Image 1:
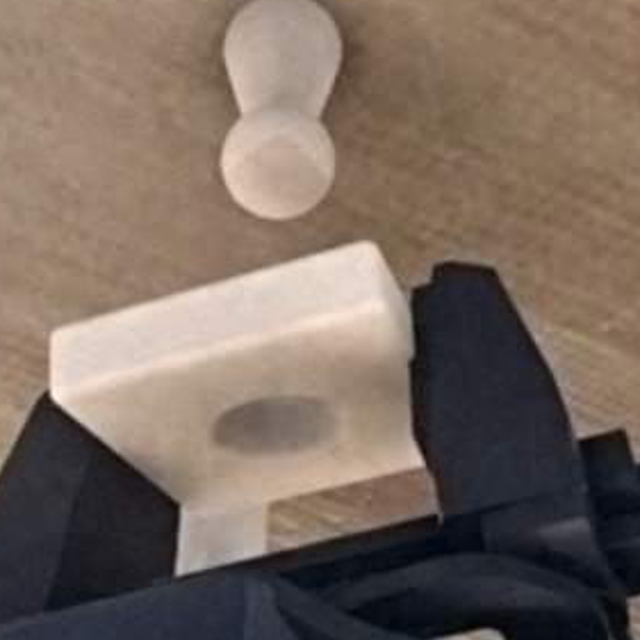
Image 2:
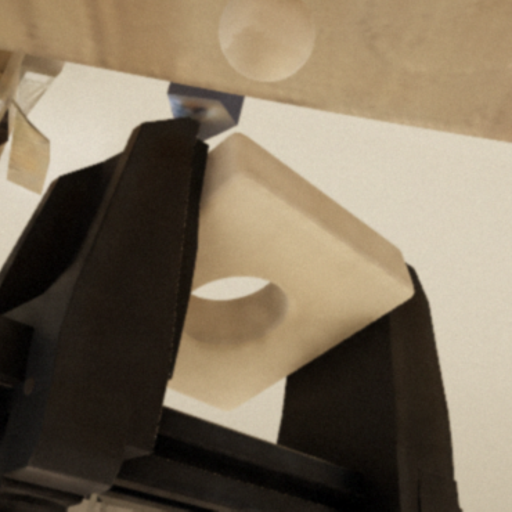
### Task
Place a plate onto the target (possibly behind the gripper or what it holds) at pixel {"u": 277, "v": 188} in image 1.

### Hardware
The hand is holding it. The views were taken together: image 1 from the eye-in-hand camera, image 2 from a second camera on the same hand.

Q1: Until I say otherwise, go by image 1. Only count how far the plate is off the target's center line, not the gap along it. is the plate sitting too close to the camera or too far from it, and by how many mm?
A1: too far from the camera, 3.4 mm

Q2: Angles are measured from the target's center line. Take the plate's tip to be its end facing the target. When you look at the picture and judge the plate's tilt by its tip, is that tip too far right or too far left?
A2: The tip is too far left.

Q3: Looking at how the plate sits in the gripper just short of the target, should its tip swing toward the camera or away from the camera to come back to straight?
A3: Its tip should swing 22° away from the camera.

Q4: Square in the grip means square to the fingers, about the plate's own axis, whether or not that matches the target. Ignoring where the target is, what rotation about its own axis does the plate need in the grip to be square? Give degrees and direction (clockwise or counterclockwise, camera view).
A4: 2° counterclockwise

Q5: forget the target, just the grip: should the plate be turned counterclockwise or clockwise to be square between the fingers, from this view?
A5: counterclockwise

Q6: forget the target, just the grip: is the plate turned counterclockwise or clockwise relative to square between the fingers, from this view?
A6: clockwise
